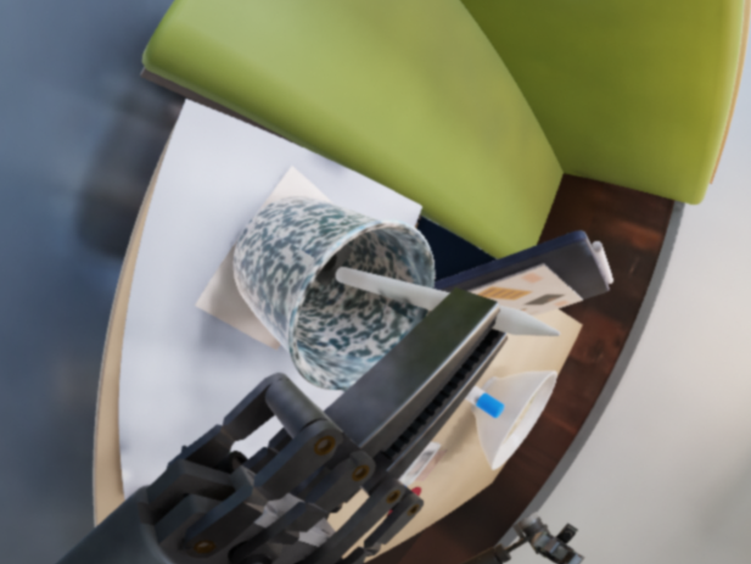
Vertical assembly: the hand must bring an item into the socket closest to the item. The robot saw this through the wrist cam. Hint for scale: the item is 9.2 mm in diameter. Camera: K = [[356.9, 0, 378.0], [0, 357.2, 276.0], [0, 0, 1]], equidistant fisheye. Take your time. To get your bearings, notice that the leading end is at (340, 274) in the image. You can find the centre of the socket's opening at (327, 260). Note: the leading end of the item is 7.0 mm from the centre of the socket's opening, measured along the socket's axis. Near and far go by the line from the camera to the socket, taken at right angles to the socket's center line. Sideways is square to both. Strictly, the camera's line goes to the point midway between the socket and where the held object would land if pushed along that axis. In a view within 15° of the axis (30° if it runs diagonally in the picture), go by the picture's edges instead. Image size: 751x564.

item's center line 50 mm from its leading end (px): (399, 290)
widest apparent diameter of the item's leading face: 14 px
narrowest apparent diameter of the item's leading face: 12 px
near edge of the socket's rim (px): (319, 255)
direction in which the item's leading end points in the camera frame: [-0.64, -0.16, 0.75]
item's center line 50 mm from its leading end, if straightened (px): (400, 311)
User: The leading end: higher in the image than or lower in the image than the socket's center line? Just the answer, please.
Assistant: lower
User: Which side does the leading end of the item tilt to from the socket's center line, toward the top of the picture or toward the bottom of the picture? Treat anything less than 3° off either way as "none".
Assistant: down
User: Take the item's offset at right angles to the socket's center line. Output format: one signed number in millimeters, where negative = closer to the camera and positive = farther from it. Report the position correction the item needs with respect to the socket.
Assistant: -7.8
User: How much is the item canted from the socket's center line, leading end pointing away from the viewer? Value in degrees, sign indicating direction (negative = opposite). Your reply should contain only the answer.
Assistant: +9
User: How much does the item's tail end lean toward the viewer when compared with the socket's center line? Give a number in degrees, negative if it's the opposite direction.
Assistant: +9
